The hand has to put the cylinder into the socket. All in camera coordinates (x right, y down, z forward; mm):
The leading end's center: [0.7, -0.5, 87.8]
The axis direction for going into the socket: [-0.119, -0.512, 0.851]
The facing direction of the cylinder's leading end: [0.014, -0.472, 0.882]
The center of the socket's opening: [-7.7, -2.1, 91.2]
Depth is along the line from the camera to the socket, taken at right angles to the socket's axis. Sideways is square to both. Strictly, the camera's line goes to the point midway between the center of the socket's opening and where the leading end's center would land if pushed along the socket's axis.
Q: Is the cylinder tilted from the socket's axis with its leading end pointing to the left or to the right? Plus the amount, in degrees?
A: 7° right
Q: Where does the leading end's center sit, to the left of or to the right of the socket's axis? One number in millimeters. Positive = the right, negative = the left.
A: 7.9
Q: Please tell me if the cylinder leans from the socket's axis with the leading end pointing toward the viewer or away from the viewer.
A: away
